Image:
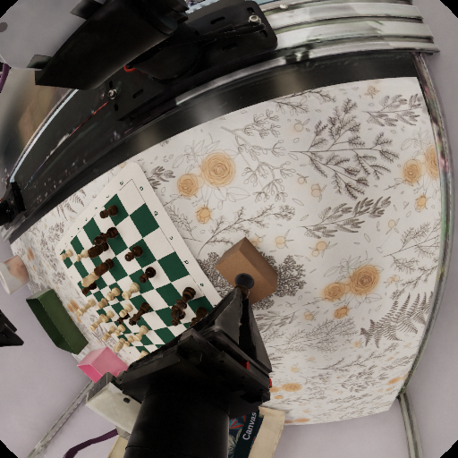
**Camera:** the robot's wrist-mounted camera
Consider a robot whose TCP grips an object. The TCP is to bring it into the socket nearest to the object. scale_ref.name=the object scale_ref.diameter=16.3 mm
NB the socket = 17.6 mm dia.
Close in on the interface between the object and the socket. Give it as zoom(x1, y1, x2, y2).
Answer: zoom(190, 240, 290, 340)
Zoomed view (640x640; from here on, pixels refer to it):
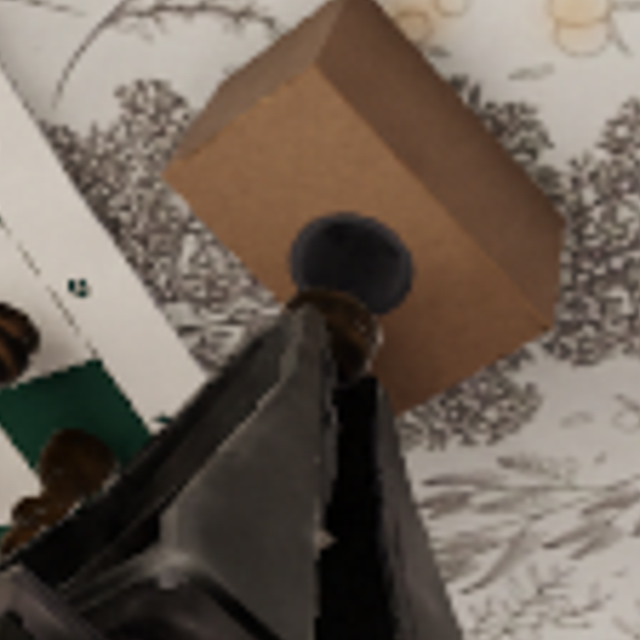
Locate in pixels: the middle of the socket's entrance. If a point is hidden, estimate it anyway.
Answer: [350, 267]
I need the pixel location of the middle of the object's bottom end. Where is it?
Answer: [330, 325]
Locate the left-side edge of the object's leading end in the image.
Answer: [281, 306]
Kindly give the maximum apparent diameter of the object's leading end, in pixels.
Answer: 104 px
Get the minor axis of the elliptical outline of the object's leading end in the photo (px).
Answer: 71 px
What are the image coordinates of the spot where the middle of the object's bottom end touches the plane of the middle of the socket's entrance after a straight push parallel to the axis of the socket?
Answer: [350, 268]
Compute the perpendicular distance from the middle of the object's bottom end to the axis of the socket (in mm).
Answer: 0.2 mm
